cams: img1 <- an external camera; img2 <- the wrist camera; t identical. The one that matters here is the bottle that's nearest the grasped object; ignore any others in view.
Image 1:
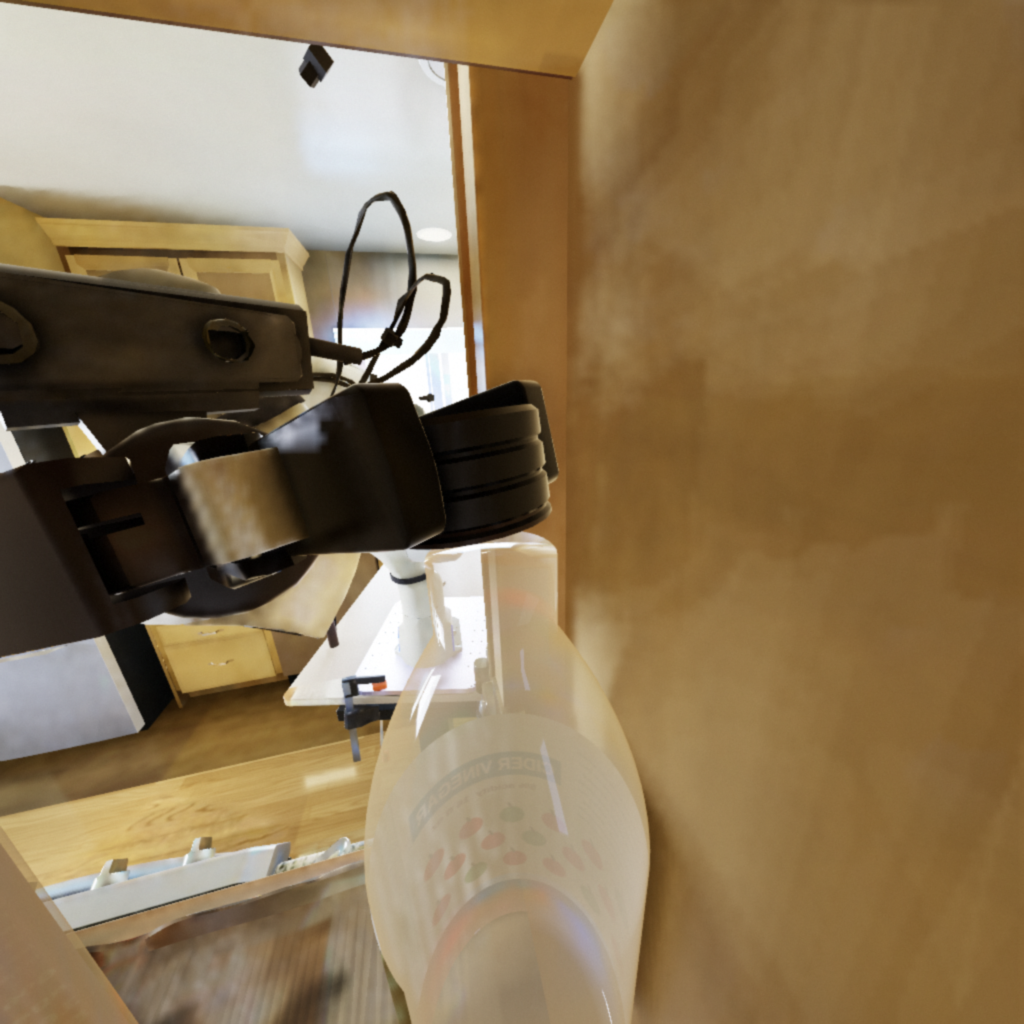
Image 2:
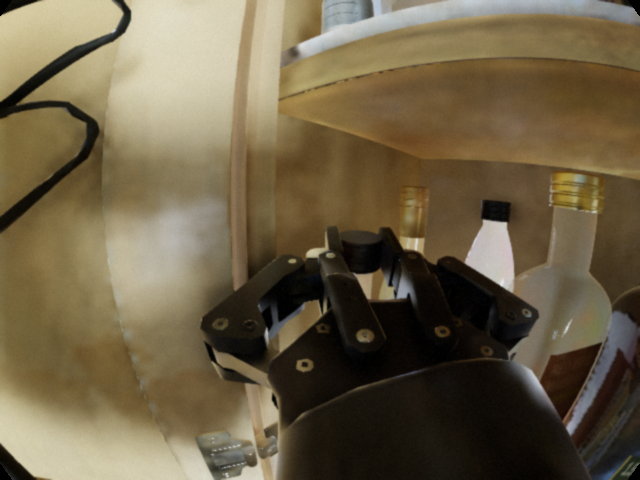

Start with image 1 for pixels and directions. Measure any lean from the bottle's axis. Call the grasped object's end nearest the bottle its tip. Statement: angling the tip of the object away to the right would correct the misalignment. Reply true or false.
false
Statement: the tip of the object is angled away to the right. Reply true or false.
true
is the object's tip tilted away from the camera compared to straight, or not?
no
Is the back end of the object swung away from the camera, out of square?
Yes
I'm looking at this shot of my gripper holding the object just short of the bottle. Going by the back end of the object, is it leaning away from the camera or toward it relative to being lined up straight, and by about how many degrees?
Away from the camera, 5°
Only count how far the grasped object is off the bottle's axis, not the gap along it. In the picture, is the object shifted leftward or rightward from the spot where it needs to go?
It's shifted leftward.
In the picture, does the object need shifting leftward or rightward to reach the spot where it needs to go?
It needs shifting rightward.
